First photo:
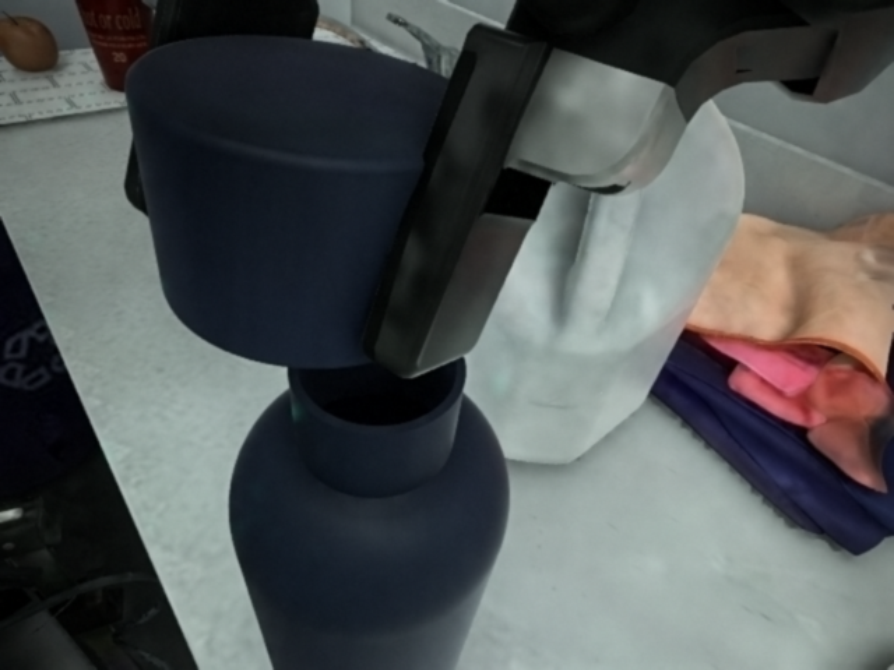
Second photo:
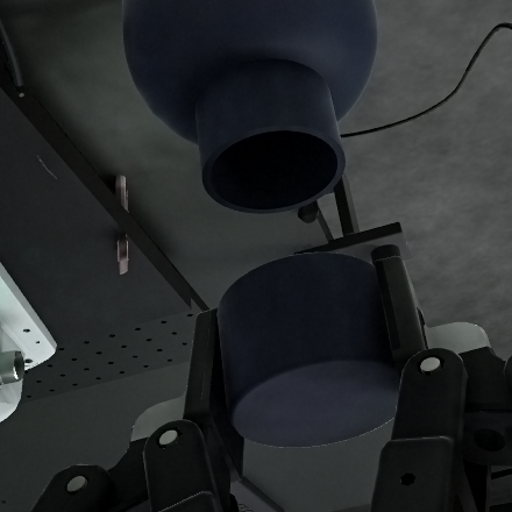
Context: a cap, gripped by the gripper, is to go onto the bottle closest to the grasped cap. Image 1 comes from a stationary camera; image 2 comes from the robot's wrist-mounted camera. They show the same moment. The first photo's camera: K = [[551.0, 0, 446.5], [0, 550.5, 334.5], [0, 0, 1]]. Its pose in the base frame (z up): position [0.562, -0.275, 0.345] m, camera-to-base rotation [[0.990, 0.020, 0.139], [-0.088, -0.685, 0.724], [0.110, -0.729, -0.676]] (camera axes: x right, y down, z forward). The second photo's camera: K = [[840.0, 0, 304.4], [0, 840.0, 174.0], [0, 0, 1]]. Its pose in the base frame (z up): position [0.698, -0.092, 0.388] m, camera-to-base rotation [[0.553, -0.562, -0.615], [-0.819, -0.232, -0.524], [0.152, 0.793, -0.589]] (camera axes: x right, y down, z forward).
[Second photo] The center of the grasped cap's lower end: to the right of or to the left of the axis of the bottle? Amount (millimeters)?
1.7 mm right

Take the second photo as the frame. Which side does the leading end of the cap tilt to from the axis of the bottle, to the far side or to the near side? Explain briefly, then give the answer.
If it were straight, the cap would be seen about 62° from end-on
It's seen about 58° from end-on
Its back end leans 62 - 58 = 4° to the near side, so its leading end points to the far side
Answer: far side

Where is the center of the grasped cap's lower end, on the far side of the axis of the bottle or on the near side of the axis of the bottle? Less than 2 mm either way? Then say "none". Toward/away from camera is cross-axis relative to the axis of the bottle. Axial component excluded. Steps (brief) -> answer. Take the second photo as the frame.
The second photo: leading end at (303, 302), bottle at (274, 172)
The first photo: leading end at (316, 275), bottle at (378, 362)
Let g be the gap along the axis, d the offset away from the second photo's camera, and s the offset to the right in the second photo
s ≈ 1.7 mm
In the second photo it looks 32.5 mm out along the axis: 0.8 g + 0.6 d = 32.5
In the first photo it looks 13.1 mm out along the axis: 0.69 g - 0.46 d - 0.55 s = 13.1
Solving: g = 29.9 mm, d = 14.3 mm
Answer: far side

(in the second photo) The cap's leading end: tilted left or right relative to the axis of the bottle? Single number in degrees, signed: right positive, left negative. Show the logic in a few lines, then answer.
Leading end at (303, 302)
20 mm back along its center line: (316, 375)
If it were straight, that would be at (316, 378)
The difference has a component of 1.1 px right
At about 4.35 px/mm, that's 1.1 / 4.35 = 0.3 mm
Its back end leans asin(0.3 / 20) = 1° that way, so its leading end points left
Answer: -1
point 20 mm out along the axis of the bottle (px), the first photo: (381, 286)
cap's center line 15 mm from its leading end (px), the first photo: (318, 185)
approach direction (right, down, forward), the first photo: [-0.11, 0.73, 0.68]
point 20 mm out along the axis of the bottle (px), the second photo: (285, 238)
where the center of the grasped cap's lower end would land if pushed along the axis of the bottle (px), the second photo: (286, 203)
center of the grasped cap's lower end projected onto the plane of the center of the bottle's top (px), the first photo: (324, 401)

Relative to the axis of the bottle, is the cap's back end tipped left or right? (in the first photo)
right
